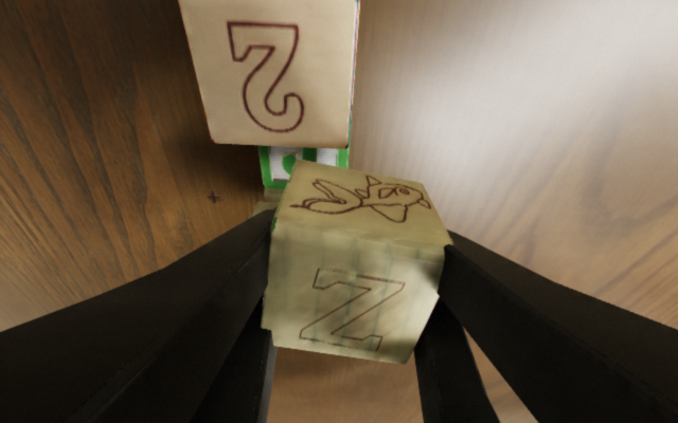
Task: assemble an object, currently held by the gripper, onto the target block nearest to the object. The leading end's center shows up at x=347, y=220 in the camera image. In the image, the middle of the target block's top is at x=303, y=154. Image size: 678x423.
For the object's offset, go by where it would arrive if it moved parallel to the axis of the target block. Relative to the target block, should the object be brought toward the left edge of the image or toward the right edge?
It should be brought toward the left edge.
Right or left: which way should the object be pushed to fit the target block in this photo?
It should be pushed to the left.
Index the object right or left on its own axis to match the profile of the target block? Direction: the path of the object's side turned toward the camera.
left
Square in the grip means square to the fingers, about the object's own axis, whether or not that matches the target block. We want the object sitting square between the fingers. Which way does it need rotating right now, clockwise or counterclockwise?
It needs rotating counterclockwise, by 9°.
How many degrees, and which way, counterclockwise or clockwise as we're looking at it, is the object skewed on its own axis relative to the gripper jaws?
9 degrees clockwise
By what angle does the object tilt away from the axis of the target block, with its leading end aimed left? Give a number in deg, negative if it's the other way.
-1
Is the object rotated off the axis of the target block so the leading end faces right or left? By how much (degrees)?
right, 1 deg
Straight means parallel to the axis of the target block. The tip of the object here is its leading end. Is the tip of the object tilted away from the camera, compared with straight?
Yes
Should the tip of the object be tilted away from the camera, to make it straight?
No
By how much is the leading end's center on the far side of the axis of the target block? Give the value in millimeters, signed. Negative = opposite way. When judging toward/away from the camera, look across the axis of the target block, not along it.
0.4
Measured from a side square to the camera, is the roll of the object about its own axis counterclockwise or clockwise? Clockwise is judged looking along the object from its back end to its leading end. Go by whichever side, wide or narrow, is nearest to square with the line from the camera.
clockwise
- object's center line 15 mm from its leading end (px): x=347, y=255
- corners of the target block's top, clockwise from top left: x=251, y=107, x=352, y=113, x=346, y=193, x=262, y=189
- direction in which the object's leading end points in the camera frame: [0.02, -0.49, 0.87]
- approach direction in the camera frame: [0.02, -0.63, 0.77]
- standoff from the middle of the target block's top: 30.6 mm
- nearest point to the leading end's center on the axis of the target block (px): x=290, y=213
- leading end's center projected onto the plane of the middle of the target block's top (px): x=347, y=161
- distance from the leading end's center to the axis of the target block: 14.8 mm
